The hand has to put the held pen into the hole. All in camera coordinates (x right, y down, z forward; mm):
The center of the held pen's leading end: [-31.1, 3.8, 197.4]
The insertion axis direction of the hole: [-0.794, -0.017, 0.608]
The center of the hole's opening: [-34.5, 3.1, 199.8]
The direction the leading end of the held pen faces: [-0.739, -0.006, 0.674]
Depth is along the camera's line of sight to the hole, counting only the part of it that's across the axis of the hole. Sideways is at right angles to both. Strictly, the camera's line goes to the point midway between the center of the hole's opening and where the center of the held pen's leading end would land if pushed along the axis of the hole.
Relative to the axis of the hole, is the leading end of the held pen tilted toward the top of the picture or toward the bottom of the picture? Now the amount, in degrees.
0°

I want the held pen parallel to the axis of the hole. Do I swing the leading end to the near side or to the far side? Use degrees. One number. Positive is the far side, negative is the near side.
-5

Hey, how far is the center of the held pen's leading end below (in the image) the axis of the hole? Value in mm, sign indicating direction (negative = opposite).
0.6
